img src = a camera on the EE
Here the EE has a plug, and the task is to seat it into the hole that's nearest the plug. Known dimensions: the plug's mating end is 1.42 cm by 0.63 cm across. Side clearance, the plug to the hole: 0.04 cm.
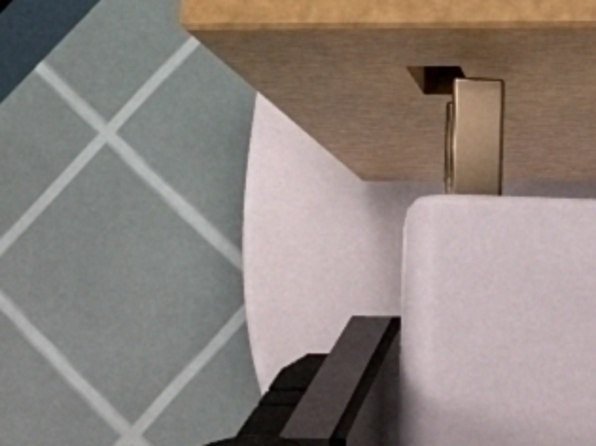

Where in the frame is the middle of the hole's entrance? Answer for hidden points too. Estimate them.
(441, 81)
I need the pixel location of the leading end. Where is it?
(474, 91)
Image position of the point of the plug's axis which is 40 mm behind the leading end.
(465, 416)
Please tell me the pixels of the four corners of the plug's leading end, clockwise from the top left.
(453, 75), (505, 78), (494, 105), (446, 103)
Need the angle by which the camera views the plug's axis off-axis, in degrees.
75.9°
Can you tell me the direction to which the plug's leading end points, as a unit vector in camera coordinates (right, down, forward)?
[0.01, -0.98, 0.22]
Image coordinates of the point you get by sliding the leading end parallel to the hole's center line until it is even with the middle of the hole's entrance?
(475, 64)
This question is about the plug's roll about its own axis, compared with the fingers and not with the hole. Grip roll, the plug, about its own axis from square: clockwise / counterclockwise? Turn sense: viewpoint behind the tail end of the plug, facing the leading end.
clockwise
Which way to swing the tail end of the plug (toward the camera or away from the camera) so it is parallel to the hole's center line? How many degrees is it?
toward, 0.1°
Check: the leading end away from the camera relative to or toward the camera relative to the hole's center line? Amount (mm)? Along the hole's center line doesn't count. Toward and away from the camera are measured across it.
toward, 9 mm
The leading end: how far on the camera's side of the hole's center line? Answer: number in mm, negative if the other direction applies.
9
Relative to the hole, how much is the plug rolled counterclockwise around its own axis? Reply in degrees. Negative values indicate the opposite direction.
-11.5
